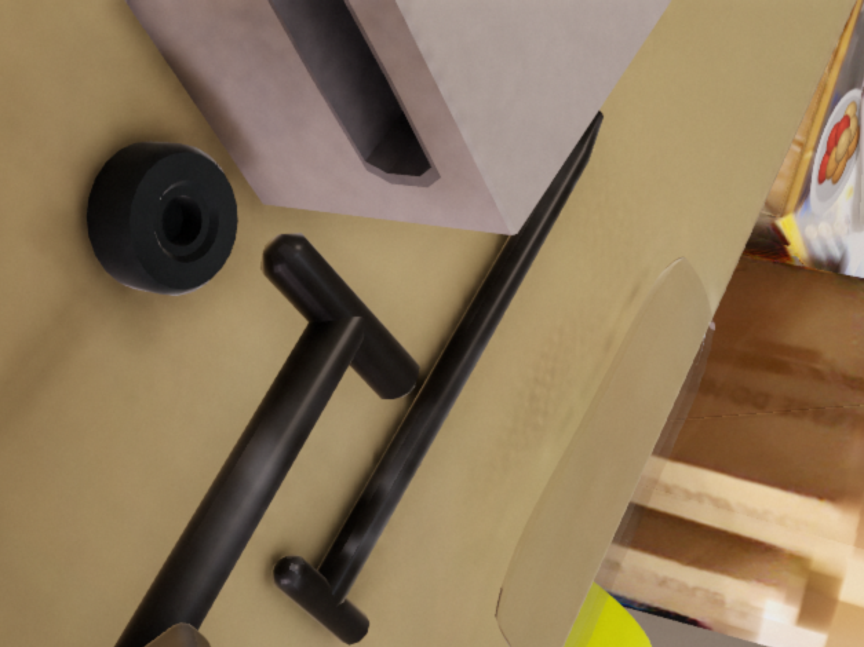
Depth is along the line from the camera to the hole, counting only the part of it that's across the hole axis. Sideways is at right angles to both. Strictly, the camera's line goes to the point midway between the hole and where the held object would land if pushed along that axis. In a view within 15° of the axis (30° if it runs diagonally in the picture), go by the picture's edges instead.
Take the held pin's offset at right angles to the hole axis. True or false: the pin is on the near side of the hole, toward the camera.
False

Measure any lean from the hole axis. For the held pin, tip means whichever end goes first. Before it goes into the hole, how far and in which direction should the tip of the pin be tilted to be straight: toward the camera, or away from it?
3° toward the camera

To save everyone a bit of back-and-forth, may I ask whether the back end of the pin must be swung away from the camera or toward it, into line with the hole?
Away

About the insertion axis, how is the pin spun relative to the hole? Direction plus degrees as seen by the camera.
CCW 10°

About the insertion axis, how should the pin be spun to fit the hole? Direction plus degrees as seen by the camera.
CW 10°

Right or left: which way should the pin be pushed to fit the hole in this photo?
It should be pushed to the left.

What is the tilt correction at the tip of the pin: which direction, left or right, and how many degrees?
Right, 4°

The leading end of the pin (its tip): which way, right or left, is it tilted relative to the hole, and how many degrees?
Left, 4°
